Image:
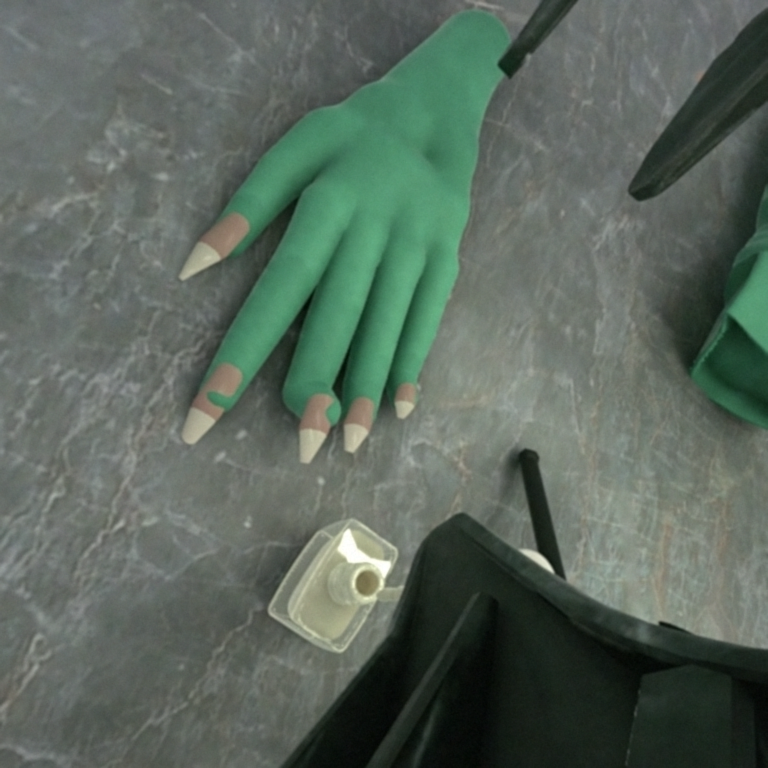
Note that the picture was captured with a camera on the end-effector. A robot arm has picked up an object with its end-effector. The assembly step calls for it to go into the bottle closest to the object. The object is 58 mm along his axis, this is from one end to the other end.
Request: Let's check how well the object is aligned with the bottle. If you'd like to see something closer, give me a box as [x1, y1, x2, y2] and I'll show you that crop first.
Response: [330, 540, 430, 640]
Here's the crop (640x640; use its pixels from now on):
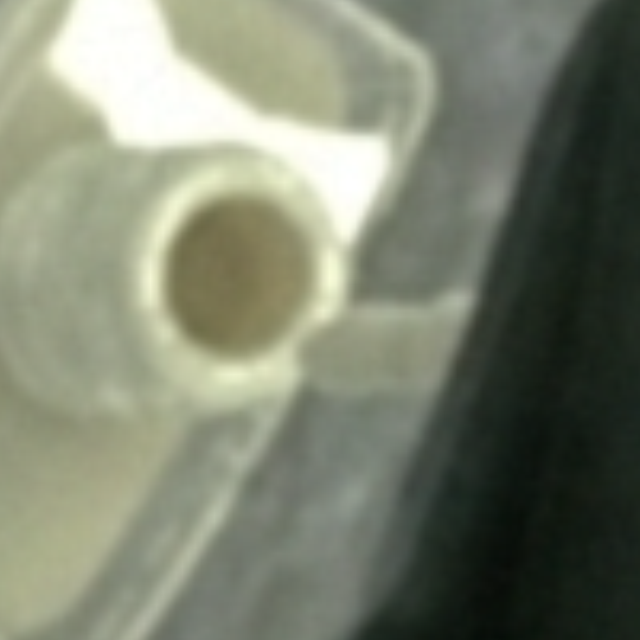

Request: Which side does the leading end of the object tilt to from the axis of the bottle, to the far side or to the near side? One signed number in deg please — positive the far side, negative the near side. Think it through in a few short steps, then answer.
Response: If it were straight, the object would be seen about 26° from end-on
It's seen about 30° from end-on
Its rear end leans 30 - 26 = 4° to the far side, so its leading end points to the near side
Answer: -4
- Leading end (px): (315, 350)
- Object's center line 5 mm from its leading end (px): (377, 348)
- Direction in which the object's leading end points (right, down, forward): [-0.51, 0.29, 0.81]
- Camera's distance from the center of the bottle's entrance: 18.1 cm
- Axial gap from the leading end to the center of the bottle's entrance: 7.2 mm
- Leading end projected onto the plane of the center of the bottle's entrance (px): (242, 349)
